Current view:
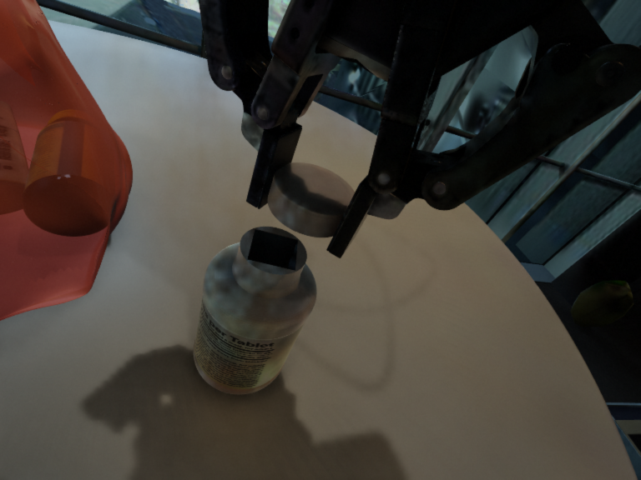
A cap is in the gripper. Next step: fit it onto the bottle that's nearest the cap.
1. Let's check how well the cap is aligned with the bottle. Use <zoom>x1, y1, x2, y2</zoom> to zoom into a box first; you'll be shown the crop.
<zoom>180, 170, 360, 350</zoom>
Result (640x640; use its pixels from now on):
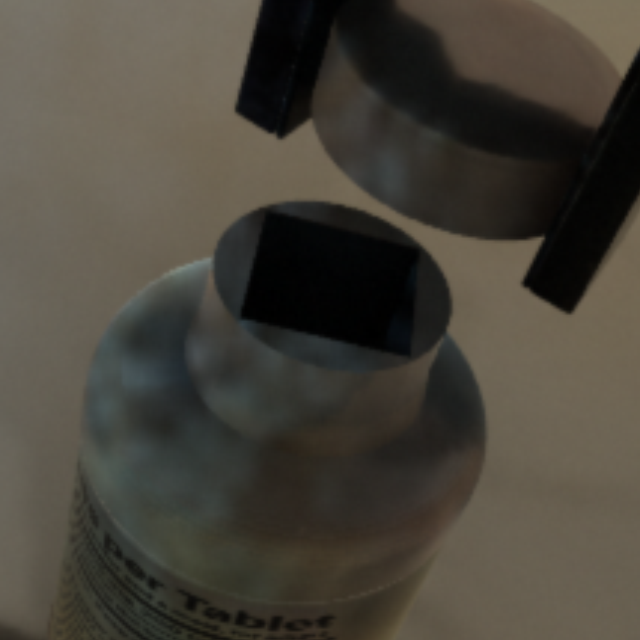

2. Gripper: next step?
Shift the cap 8.5 mm to the left and 18.1 mm toward the viewer. Then push it straight on.

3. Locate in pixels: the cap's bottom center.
[457, 136]

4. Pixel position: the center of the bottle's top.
[335, 280]

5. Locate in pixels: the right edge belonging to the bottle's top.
[451, 320]

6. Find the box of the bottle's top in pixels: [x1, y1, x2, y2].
[211, 200, 450, 372]

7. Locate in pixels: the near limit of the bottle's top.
[302, 363]

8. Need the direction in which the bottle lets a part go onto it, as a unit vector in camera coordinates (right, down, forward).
[-0.32, 0.73, 0.61]

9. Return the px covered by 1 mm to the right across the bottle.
7.9

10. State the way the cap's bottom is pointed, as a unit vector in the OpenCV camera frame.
[-0.33, 0.70, 0.63]

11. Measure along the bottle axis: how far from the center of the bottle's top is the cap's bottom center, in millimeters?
15.0 mm

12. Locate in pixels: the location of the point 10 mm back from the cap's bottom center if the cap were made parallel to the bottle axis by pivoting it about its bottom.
[481, 75]

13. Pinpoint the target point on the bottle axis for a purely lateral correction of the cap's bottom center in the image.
[365, 191]

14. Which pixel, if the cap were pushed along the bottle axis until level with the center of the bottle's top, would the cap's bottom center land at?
[425, 220]
